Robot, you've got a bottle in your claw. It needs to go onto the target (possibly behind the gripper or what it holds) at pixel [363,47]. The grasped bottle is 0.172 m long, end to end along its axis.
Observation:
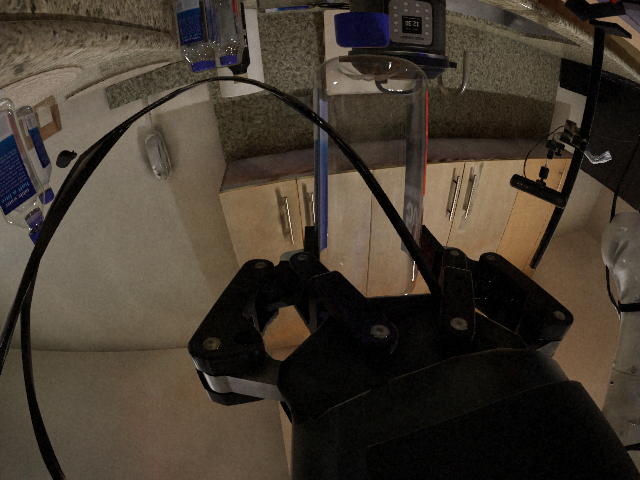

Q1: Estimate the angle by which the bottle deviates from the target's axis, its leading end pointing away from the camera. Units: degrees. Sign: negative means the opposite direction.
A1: 20
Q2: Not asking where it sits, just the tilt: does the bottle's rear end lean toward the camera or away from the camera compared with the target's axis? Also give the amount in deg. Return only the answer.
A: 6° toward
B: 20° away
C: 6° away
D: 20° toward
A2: D
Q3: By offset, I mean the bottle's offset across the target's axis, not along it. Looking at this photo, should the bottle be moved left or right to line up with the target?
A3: It should be moved left.
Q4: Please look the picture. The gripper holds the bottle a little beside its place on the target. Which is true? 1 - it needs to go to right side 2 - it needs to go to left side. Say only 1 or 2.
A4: 2
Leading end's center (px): [368, 66]
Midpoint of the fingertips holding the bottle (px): [364, 236]
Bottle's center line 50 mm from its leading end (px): [369, 150]
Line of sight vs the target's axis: 89°
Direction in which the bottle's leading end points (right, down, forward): [-0.01, -0.95, -0.32]
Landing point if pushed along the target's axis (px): [368, 47]
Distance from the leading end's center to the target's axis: 5 mm
